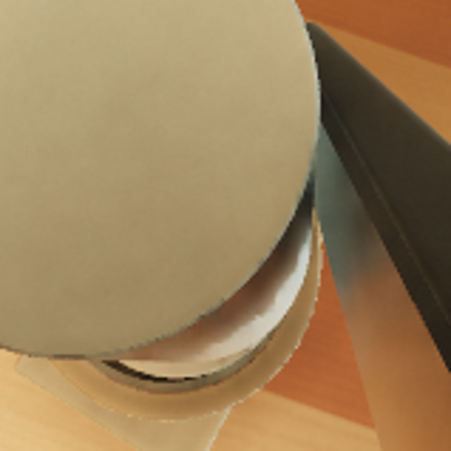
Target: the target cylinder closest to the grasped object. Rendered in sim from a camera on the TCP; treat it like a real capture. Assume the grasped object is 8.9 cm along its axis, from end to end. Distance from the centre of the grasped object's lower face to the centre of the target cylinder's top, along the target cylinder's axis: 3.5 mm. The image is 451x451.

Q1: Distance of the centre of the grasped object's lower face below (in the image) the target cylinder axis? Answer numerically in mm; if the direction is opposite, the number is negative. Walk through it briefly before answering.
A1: Leading end at [192, 235], target cylinder at [179, 252]
Gap along the axis ≈ 3.5 mm
Pushed straight on, it lands at [191, 236]
Its miss has a component of 16.6 px toward the top of the picture
Scale that way ≈ 8.44 px/mm
Offset = 16.6 / 8.44 = 2.0 mm
=> -2.0
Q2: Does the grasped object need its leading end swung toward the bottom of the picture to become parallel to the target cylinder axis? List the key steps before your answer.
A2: Leading end at [192, 235]
50 mm back along its center line: [150, 184]
If it were straight, that would be at [217, 220]
The difference has a component of 35.6 px toward the top of the picture
At about 11.94 px/mm, that's 35.6 / 11.94 = 3.0 mm
Its back end leans asin(3.0 / 50) = 3° that way, so its leading end points toward the bottom of the picture
=> no
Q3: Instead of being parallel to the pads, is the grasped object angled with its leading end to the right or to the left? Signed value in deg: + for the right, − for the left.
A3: 0
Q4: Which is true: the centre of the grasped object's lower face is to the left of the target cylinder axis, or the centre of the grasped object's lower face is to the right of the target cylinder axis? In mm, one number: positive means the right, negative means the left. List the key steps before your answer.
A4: Leading end at [192, 235], target cylinder at [179, 252]
Gap along the axis ≈ 3.5 mm
Pushed straight on, it lands at [191, 236]
Its miss has a component of 11.8 px to the right
Scale that way ≈ 8.05 px/mm
Offset = 11.8 / 8.05 = 1.5 mm
=> 1.5
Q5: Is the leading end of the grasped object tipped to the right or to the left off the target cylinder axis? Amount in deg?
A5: right, 7 degrees
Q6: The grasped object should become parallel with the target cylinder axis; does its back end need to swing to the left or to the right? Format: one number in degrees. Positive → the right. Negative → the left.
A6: 7
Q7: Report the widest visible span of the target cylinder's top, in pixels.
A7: 245 px
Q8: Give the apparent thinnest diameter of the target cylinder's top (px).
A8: 230 px
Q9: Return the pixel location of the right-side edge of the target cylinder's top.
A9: [295, 253]
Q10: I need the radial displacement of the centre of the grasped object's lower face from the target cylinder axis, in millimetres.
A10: 2.5 mm
